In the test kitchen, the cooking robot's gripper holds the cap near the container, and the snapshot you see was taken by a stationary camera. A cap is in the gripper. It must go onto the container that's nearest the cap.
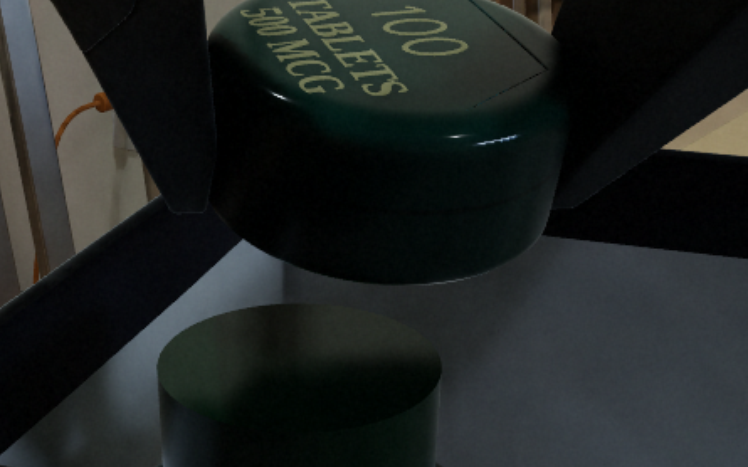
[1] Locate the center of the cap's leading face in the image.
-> (376, 191)
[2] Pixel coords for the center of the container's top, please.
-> (299, 361)
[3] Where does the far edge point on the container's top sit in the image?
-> (303, 302)
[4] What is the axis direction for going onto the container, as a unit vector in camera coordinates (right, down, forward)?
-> [0.00, 0.86, 0.50]
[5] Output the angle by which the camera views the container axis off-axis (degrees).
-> 63 degrees
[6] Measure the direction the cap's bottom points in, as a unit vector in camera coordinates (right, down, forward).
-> [-0.08, 0.75, 0.65]
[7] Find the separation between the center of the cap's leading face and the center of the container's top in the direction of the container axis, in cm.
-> 1.36 cm
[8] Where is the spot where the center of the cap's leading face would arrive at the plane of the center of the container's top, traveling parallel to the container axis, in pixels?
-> (372, 299)
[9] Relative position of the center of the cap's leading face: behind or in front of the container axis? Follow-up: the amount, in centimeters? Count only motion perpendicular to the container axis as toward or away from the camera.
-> behind, 1.68 cm
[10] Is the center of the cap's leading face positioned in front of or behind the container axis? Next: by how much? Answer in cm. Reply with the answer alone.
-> behind, 1.68 cm
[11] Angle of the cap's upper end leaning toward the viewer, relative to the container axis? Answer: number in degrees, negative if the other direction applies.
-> +10
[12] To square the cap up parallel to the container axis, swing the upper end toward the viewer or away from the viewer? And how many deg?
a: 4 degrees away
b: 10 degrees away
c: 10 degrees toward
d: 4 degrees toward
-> b
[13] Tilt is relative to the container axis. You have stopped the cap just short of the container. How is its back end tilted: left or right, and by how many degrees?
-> Right, 4°
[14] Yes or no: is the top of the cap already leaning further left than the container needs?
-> no
